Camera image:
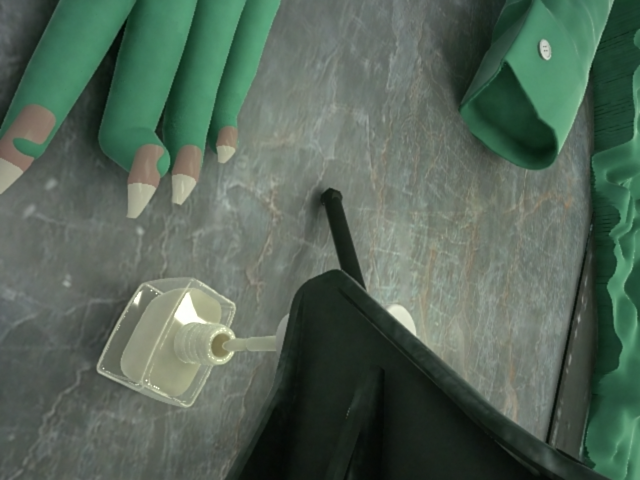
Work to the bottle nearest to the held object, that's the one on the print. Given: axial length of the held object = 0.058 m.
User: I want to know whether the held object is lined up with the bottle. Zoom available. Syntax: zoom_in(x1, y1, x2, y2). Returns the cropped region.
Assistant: zoom_in(180, 290, 290, 400)
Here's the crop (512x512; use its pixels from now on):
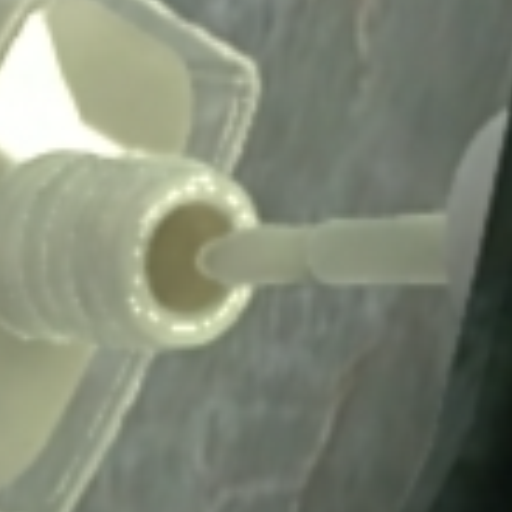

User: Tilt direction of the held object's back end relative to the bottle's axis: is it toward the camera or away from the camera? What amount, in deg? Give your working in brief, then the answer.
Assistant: If it were straight, the held object would be seen about 38° from end-on
It's seen about 41° from end-on
Its back end leans 41 - 38 = 3° away from the camera, so its leading end points toward the camera
So: 3 deg away

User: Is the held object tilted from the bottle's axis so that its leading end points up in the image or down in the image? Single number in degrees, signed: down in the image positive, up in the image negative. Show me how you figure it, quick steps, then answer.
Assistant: Leading end at [211, 257]
20 mm back along its center line: [449, 248]
If it were straight, that would be at [435, 277]
The difference has a component of 30.9 px up in the image
At about 18.26 px/mm, that's 30.9 / 18.26 = 1.7 mm
Its back end leans asin(1.7 / 20) = 5° that way, so its leading end points down in the image
So: 5

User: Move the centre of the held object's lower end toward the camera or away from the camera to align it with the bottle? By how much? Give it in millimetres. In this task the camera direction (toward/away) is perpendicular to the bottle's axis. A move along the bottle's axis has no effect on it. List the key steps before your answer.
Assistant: Leading end at [211, 257], bottle at [193, 258]
Gap along the axis ≈ 2.3 mm
Pushed straight in, it lands at [187, 255]
Its miss has a component of 6.2 px toward the camera
Scale that way ≈ 13.16 px/mm
Offset = 6.2 / 13.16 = 0.5 mm
So: 0.5 mm away

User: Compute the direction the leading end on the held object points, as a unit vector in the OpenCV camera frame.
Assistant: [-0.76, 0.13, 0.64]

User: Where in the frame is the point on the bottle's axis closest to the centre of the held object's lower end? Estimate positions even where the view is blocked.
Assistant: [216, 260]
